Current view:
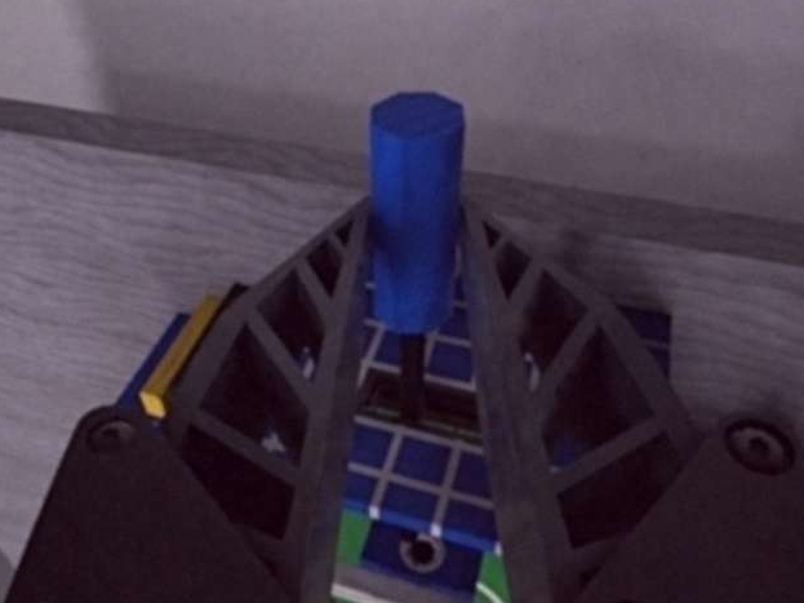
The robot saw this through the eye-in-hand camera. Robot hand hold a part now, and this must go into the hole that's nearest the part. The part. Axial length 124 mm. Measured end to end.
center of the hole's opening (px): (422, 550)
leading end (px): (408, 538)
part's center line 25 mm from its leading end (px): (409, 485)
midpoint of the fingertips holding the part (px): (415, 204)
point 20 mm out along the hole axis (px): (425, 512)
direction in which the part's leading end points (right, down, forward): [0.05, 0.75, 0.66]
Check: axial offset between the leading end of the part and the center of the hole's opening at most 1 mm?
no
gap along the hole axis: 9.3 mm
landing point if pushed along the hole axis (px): (408, 555)
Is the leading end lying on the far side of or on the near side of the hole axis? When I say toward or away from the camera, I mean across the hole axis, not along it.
near side
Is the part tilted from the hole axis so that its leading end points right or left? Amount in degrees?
1° right
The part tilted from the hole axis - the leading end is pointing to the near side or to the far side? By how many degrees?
1° to the near side
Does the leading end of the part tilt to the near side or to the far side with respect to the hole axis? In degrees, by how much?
1° to the near side
